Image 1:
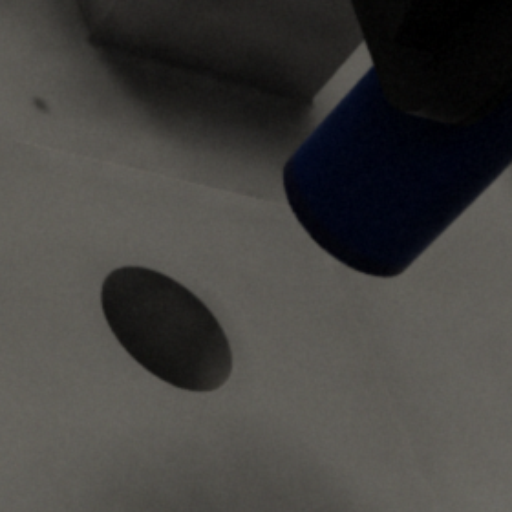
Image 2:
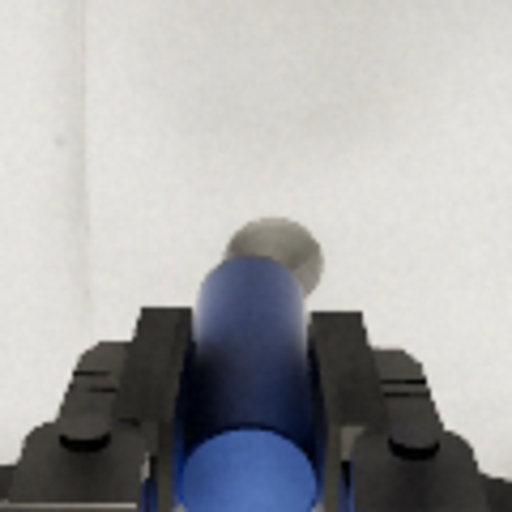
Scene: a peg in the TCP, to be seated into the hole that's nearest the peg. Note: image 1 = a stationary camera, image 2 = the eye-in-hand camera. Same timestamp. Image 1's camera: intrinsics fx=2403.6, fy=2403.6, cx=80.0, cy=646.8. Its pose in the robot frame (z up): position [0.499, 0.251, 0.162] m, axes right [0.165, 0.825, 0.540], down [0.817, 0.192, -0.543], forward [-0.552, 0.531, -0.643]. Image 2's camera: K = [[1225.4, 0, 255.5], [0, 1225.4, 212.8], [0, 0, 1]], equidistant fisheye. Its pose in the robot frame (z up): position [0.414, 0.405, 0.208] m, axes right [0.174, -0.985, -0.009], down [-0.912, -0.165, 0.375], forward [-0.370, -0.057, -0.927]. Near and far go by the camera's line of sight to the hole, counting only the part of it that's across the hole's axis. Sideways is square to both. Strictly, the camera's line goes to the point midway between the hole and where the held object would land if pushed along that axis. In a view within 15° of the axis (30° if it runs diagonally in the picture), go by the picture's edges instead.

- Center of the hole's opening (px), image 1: (168, 328)
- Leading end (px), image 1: (344, 216)
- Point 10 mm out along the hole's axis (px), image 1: (222, 267)
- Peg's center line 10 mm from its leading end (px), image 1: (407, 150)
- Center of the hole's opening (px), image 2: (273, 263)
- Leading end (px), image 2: (250, 303)
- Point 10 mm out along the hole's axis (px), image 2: (273, 289)
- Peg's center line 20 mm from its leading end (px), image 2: (250, 366)
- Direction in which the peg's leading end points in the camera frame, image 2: [0.00, -0.36, 0.93]
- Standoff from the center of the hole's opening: 24.2 mm
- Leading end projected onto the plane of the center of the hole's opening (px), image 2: (252, 238)
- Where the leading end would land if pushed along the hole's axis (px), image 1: (206, 365)
